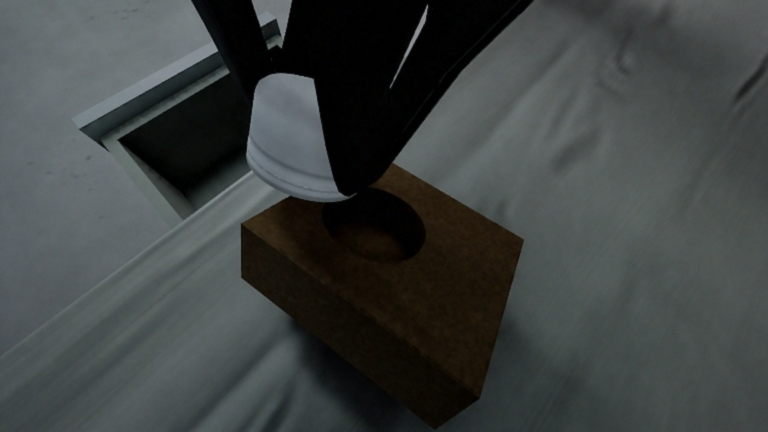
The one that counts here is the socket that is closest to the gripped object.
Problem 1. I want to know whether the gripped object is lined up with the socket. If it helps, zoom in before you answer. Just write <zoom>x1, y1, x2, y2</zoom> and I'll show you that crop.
<zoom>60, 0, 490, 430</zoom>
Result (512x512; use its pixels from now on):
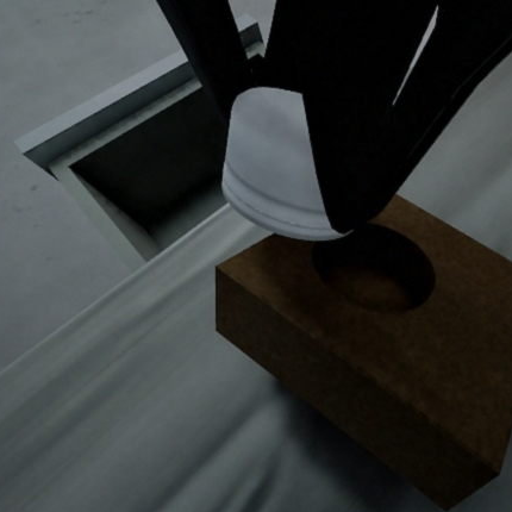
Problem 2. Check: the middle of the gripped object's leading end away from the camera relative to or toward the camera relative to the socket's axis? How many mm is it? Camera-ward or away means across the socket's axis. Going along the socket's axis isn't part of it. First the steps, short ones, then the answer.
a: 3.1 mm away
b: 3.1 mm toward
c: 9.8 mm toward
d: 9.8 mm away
Leading end at [294, 198], socket at [376, 261]
Gap along the axis ≈ 15.2 mm
Pushed straight in, it lands at [287, 245]
Its miss has a component of 7.5 px toward the camera
Scale that way ≈ 2.4 px/mm
Offset = 7.5 / 2.4 = 3.1 mm
Final answer: b
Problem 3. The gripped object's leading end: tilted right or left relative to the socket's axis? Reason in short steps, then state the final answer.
Leading end at [294, 198]
10 mm back along its center line: [305, 161]
If it were straight, that would be at [300, 162]
The difference has a component of 3.7 px right
At about 4.59 px/mm, that's 3.7 / 4.59 = 0.8 mm
Its rear end leans asin(0.8 / 10) = 5° that way, so its leading end points left
Final answer: Left
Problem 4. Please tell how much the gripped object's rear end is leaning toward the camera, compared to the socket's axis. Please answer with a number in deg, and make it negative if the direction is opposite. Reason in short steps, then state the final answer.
Leading end at [294, 198]
10 mm back along its center line: [305, 161]
If it were straight, that would be at [300, 162]
The difference has a component of 2.2 px away from the camera
At about 2.24 px/mm, that's 2.2 / 2.24 = 1.0 mm
Its rear end leans asin(1.0 / 10) = 6° that way, so its leading end points toward the camera
Final answer: -6
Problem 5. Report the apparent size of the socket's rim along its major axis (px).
128 px
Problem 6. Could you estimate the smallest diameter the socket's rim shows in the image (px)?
83 px
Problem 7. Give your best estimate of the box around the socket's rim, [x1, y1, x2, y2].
[312, 222, 435, 312]
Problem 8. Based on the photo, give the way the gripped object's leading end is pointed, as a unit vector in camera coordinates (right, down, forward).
[-0.37, 0.75, 0.54]
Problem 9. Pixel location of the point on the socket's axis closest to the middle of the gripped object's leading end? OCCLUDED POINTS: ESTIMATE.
[392, 219]
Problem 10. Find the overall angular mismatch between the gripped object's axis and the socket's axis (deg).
7°
